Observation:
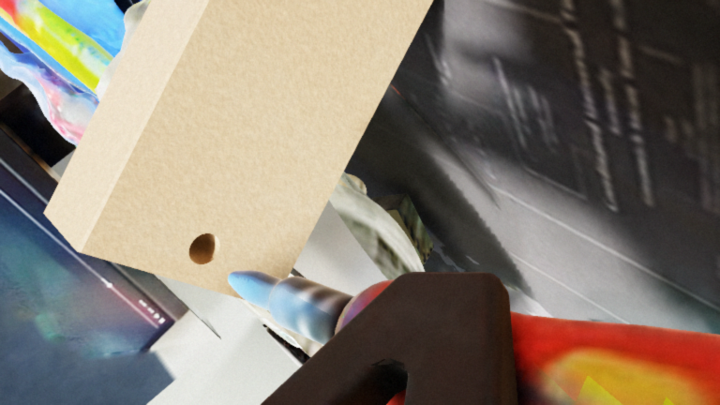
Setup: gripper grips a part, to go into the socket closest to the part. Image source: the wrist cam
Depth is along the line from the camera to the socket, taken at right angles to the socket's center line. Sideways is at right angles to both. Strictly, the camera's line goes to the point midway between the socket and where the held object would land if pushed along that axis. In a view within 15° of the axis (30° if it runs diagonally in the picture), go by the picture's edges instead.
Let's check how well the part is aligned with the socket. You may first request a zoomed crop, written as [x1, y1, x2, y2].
[120, 135, 390, 405]
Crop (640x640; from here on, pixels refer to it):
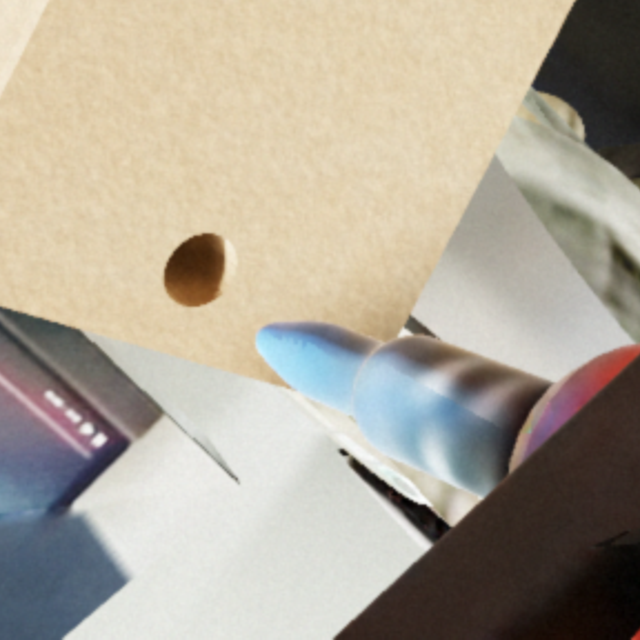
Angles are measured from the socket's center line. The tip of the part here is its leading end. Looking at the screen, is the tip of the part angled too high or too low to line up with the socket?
Too low
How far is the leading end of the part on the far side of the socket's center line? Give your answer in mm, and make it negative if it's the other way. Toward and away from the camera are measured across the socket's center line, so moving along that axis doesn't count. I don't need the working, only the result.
-4
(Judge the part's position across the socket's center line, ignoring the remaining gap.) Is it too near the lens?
Yes
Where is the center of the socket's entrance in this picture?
[200, 270]
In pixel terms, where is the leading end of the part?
[263, 336]
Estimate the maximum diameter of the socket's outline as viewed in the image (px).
82
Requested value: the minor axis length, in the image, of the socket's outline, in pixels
65
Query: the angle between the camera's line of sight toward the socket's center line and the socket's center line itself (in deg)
38
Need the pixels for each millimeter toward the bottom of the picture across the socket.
12.8
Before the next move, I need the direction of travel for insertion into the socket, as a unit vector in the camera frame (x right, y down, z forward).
[-0.60, -0.36, 0.71]
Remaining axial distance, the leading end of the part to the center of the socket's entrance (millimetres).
15 mm
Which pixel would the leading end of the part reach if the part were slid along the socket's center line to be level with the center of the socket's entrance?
[167, 253]
